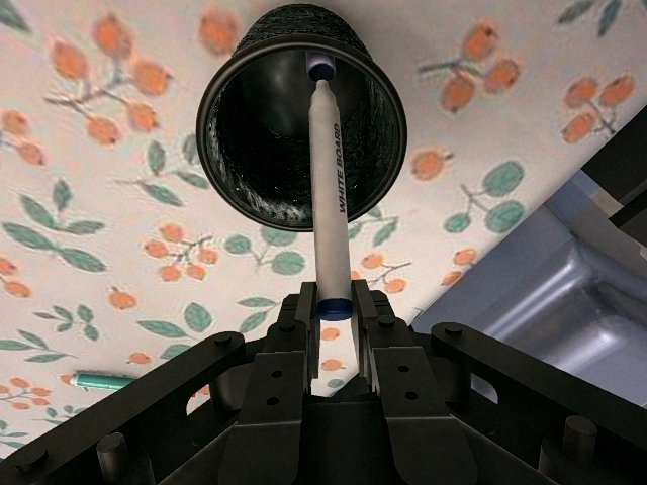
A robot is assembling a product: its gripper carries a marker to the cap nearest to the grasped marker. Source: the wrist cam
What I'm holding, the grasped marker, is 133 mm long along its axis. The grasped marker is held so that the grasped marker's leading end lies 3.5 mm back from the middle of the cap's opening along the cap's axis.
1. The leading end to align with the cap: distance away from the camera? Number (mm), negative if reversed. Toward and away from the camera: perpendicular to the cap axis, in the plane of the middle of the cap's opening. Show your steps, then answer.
Leading end at (321, 76), cap at (321, 73)
Gap along the axis ≈ 3.5 mm
Pushed straight in, it lands at (321, 71)
Its miss has a component of 2.5 px closer to the camera
Scale that way ≈ 1.34 px/mm
Offset = 2.5 / 1.34 = 1.9 mm
Answer: 1.9
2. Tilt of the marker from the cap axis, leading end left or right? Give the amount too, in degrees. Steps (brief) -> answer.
Leading end at (321, 76)
50 mm back along its center line: (326, 149)
If it were straight, that would be at (327, 158)
The difference has a component of 1.1 px left
At about 2.04 px/mm, that's 1.1 / 2.04 = 0.5 mm
Its tail end leans asin(0.5 / 50) = 1° that way, so its leading end points right
Answer: 1° right
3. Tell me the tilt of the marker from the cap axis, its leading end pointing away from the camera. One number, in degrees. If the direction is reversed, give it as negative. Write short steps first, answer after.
If it were straight, the marker would be seen about 49° from end-on
It's seen about 40° from end-on
Its tail end leans 49 - 40 = 9° closer to the camera, so its leading end points farther from the camera
Answer: 9
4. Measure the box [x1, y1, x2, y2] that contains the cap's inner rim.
[309, 64, 333, 82]
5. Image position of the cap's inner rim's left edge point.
(309, 74)
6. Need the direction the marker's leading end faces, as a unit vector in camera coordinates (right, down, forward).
[-0.04, -0.90, 0.44]
